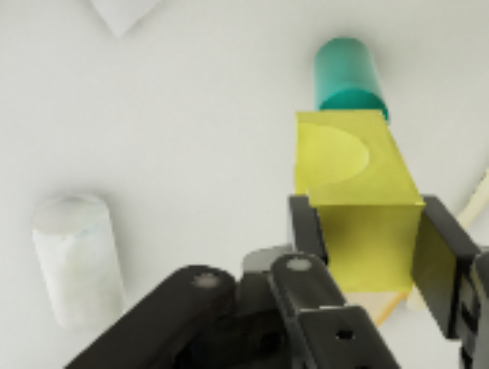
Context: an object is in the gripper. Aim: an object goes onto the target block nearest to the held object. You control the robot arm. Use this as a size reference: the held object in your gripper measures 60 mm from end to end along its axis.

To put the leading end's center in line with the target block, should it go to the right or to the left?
Right
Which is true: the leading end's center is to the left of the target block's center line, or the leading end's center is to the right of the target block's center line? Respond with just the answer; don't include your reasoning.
Left
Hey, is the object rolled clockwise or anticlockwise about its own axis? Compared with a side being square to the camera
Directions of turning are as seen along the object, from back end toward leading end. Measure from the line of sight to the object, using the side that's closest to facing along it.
Clockwise
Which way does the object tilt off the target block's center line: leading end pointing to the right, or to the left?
Left
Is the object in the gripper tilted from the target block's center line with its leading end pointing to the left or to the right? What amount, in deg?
Left, 4 degrees
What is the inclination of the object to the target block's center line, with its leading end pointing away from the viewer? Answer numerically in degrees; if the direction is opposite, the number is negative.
+1
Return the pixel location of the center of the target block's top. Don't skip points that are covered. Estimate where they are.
(352, 123)
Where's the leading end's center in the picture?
(335, 148)
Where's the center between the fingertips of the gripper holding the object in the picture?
(357, 230)
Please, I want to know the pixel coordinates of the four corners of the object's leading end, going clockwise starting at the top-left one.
(295, 110), (380, 109), (373, 183), (293, 184)
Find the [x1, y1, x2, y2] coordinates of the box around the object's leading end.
[293, 109, 380, 184]
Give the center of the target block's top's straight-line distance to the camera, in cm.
23.1 cm
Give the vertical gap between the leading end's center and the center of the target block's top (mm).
19 mm
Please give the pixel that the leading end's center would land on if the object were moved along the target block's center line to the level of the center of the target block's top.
(332, 124)
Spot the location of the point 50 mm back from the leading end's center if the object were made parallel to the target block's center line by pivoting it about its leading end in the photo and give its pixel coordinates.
(345, 232)
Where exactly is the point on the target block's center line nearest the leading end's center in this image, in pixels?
(356, 147)
